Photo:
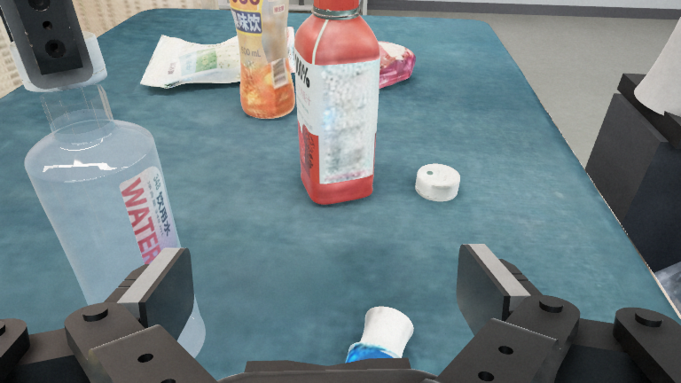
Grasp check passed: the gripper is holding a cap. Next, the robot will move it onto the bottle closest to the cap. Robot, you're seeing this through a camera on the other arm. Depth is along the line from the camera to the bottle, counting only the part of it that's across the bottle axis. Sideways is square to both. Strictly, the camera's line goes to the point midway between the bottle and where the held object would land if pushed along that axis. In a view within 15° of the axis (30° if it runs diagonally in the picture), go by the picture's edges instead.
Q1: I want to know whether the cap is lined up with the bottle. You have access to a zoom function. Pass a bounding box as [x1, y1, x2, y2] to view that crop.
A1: [20, 0, 150, 130]
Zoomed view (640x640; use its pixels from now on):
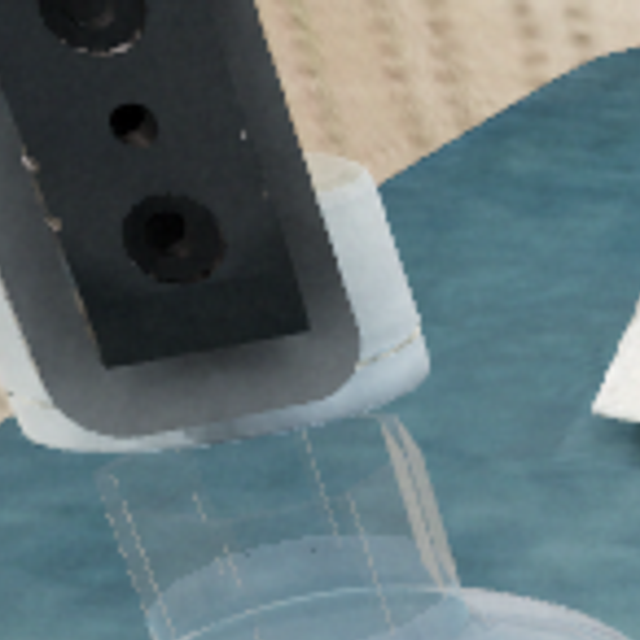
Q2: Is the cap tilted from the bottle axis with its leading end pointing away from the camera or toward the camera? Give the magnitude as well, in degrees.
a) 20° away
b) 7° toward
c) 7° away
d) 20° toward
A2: b
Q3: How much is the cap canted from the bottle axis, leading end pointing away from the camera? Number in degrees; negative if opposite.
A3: -7
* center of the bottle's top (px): (258, 462)
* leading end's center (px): (233, 397)
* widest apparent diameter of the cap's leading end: 412 px
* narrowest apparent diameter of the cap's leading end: 86 px
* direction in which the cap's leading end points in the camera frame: [0.04, 0.87, 0.49]
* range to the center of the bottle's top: 23.6 cm
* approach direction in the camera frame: [-0.02, 0.82, 0.58]
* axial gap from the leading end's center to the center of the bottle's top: 5.9 mm
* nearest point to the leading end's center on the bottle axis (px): (236, 397)
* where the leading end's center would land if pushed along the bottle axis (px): (255, 461)
